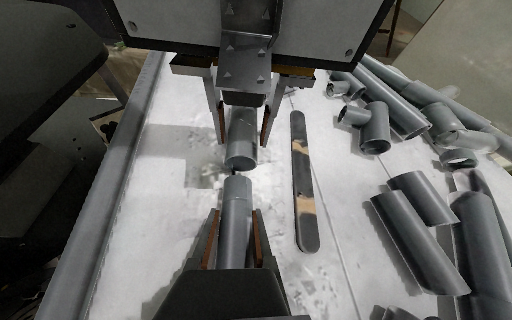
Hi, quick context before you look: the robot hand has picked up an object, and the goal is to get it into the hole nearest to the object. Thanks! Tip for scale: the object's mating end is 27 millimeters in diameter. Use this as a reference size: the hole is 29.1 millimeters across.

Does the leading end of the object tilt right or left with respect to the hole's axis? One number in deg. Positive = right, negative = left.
-1
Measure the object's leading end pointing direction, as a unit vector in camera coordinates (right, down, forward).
[-0.03, -0.77, 0.64]
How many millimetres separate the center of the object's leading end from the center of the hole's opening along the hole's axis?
18.1 mm
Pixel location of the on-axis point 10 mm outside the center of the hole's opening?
[240, 172]
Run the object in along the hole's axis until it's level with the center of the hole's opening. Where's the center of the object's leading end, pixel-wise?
[239, 166]
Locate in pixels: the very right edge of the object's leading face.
[251, 183]
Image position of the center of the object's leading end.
[237, 182]
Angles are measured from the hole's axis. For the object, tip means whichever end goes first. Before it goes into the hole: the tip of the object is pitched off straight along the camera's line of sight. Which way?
Away from the lens
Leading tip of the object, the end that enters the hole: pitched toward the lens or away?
Away
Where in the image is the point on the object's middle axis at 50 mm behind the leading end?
[234, 240]
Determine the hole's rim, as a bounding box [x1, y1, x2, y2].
[226, 155, 255, 170]
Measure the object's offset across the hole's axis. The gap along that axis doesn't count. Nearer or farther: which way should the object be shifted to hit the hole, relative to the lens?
Nearer
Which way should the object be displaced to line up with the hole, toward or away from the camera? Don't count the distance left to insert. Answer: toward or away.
toward
